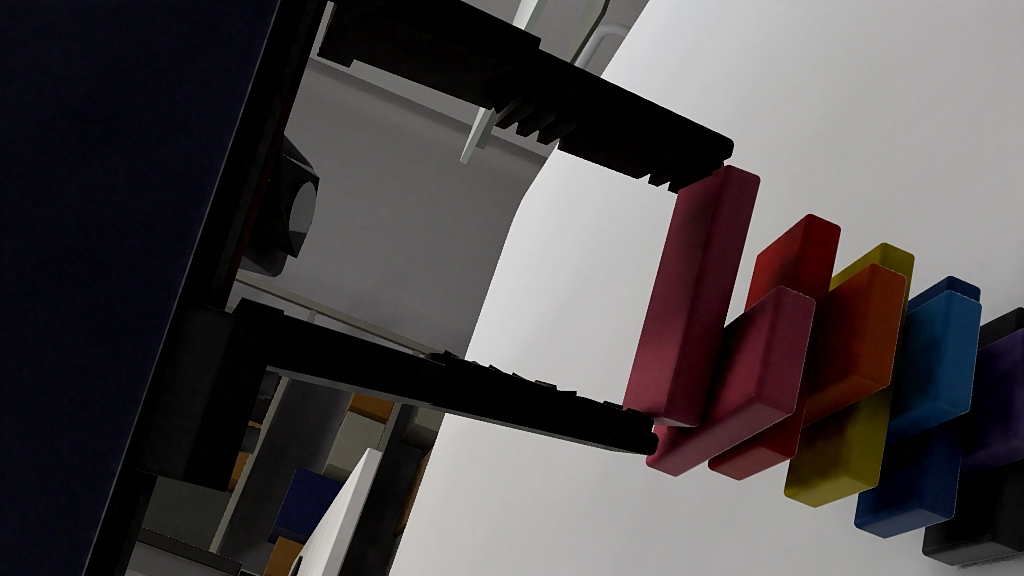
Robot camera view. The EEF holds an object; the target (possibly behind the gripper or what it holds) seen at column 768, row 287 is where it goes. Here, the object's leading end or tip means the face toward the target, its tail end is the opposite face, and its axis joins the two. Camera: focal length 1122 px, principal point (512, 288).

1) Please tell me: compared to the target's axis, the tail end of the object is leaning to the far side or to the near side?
near side
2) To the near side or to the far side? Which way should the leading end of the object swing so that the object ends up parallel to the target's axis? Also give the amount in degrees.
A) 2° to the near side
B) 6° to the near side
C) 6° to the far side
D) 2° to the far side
B
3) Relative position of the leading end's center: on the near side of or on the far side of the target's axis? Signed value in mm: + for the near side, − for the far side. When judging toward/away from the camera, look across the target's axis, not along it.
+2.8
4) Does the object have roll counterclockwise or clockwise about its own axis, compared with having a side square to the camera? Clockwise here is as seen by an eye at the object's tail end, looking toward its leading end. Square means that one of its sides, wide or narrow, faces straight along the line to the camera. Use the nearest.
counterclockwise
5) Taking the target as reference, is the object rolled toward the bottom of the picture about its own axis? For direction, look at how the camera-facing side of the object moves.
yes
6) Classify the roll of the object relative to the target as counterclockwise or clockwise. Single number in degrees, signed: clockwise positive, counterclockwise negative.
+14
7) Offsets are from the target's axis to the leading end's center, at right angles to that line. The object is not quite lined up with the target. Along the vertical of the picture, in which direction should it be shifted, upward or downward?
Upward
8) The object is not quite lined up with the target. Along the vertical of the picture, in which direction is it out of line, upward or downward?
Downward
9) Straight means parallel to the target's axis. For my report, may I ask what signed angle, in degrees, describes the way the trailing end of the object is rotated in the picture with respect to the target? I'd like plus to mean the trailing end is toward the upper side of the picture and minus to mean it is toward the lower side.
-3°
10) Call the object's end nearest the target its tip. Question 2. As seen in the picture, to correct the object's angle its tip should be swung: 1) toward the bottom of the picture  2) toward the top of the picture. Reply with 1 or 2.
1
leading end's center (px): (706, 304)
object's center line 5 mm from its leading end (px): (680, 295)
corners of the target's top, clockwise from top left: (755, 252), (809, 208), (783, 327), (729, 363)
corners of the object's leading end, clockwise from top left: (712, 197), (764, 175), (700, 428), (652, 426)
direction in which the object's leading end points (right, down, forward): [0.92, 0.31, 0.22]
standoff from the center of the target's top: 9.7 mm
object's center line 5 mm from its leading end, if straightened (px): (680, 293)
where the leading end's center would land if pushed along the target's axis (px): (758, 325)
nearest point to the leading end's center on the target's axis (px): (718, 266)
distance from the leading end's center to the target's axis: 7.3 mm
